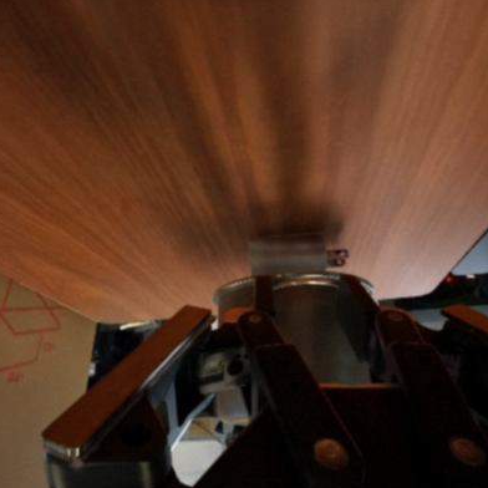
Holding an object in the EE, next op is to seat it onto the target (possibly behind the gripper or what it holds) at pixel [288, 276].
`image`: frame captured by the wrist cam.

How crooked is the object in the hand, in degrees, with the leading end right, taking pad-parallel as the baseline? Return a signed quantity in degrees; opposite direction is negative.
-1

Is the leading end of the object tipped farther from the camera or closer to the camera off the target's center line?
closer

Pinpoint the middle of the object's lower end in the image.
(291, 295)

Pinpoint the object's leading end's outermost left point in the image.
(212, 299)

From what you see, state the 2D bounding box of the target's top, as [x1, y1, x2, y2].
[249, 263, 328, 286]

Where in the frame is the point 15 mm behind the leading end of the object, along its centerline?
(293, 319)

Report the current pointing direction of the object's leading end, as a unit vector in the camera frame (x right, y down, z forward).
[-0.03, -0.92, 0.39]

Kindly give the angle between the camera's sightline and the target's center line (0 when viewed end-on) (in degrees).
68

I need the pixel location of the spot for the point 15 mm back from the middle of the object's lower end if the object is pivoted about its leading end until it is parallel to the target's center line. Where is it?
(293, 319)

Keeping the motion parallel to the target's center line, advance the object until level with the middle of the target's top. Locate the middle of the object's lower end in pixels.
(288, 272)

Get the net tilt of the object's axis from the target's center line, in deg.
5
